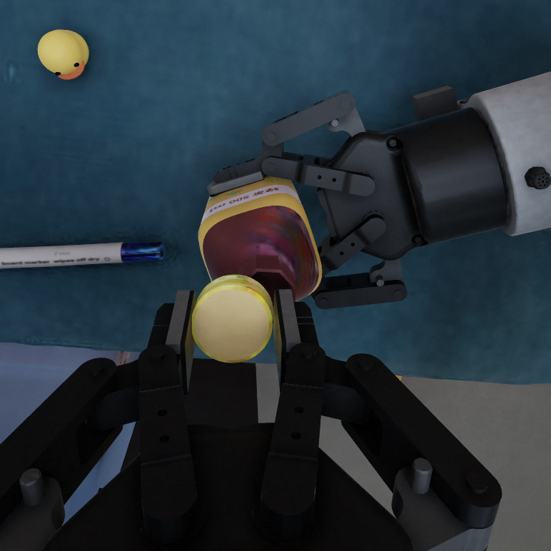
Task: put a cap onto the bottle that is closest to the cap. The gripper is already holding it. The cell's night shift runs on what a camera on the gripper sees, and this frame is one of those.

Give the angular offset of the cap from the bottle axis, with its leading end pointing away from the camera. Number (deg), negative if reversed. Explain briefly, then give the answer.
Leading end at [234, 312]
20 mm back along its center line: [233, 323]
If it were straight, that would be at [233, 334]
The difference has a component of 10.1 px nearer to the camera
At about 2.37 px/mm, that's 10.1 / 2.37 = 4.3 mm
Its back end leans asin(4.3 / 20) = 12° that way, so its leading end points further from the camera
Final answer: 12
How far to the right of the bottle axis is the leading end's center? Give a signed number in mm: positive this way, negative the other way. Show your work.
Leading end at [234, 312], bottle at [266, 296]
Gap along the axis ≈ 9.2 mm
Pushed straight on, it lands at [234, 303]
Its miss has a component of 32.2 px to the left
Scale that way ≈ 2.26 px/mm
Offset = 32.2 / 2.26 = 14.2 mm
Final answer: -14.2
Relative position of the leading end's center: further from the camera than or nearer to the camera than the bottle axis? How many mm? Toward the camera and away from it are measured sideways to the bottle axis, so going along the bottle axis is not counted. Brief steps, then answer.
Leading end at [234, 312], bottle at [266, 296]
Gap along the axis ≈ 9.2 mm
Pushed straight on, it lands at [234, 303]
Its miss has a component of 5.5 px further from the camera
Scale that way ≈ 2.1 px/mm
Offset = 5.5 / 2.1 = 2.6 mm
Final answer: 2.6 mm further
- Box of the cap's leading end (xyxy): [195, 274, 273, 350]
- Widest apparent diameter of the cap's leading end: 78 px
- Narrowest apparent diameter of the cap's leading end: 76 px
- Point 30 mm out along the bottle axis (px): [269, 327]
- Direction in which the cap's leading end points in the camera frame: [-0.05, -0.02, 1.00]
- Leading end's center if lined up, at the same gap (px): [267, 305]
